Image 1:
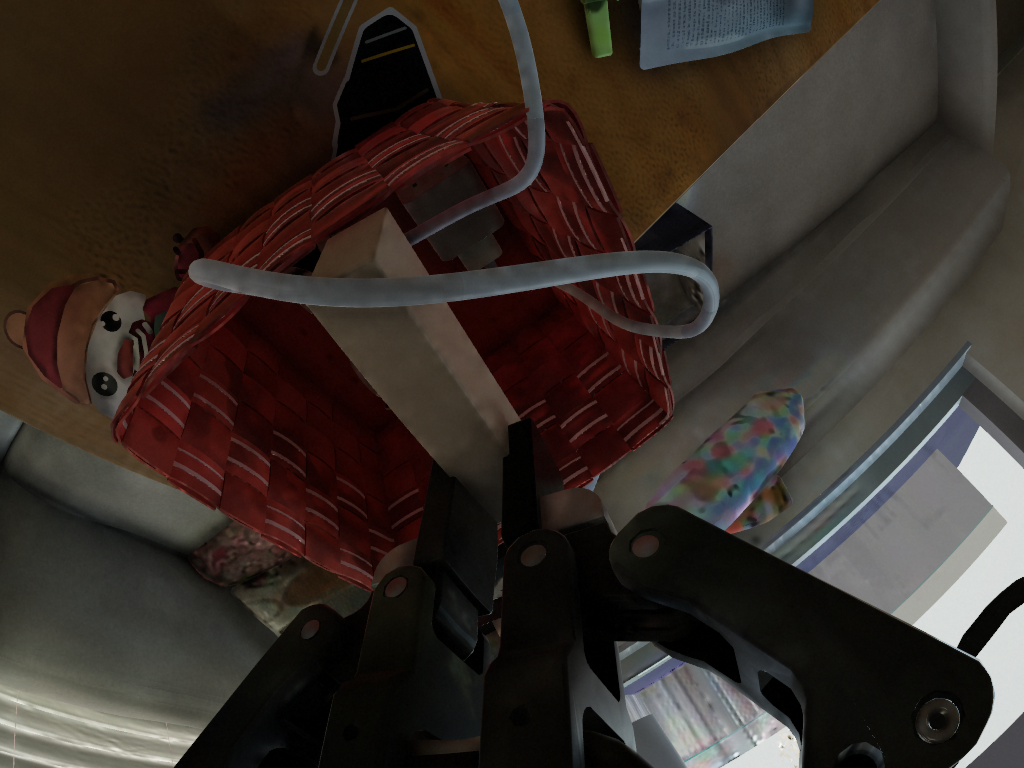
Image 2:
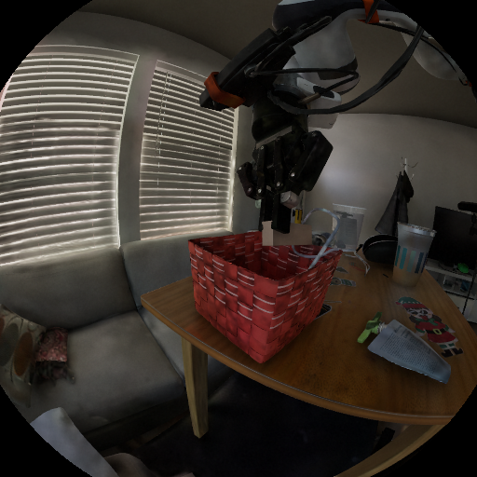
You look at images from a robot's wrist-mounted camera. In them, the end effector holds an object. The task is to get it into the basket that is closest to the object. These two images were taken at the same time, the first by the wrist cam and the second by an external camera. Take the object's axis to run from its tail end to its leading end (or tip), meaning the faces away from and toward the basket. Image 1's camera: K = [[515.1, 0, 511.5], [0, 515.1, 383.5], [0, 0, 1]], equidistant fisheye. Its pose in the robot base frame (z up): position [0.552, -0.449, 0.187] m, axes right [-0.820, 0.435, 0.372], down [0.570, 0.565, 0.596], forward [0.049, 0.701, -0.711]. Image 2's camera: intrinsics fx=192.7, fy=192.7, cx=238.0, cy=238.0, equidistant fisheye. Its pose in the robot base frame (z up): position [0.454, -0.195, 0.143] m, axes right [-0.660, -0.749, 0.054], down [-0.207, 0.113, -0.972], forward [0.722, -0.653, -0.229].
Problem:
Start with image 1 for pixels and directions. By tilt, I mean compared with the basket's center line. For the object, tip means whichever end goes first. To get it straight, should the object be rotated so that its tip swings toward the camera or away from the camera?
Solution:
Toward the camera

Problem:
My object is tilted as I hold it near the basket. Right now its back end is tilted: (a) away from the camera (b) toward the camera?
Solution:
b

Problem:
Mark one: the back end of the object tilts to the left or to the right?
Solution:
left

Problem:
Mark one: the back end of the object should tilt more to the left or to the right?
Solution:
right

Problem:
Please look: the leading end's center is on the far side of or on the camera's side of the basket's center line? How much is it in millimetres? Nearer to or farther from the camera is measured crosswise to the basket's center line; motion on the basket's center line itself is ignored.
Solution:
27 mm to the camera's side
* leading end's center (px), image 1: x=442, y=351
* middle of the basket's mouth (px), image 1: x=443, y=414
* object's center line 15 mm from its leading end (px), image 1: x=443, y=393
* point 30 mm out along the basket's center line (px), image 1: x=478, y=493
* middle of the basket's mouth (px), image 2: x=266, y=252
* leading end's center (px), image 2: x=289, y=245
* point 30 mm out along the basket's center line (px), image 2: x=269, y=225
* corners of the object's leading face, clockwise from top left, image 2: x=262, y=245, x=302, y=244, x=312, y=244, x=272, y=245
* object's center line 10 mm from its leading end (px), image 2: x=289, y=236
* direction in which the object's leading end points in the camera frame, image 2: [0.00, 1.00, -0.02]
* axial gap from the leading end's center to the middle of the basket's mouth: 8 mm
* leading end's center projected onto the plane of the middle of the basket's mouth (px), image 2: x=289, y=252
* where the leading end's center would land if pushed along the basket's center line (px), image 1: x=433, y=333
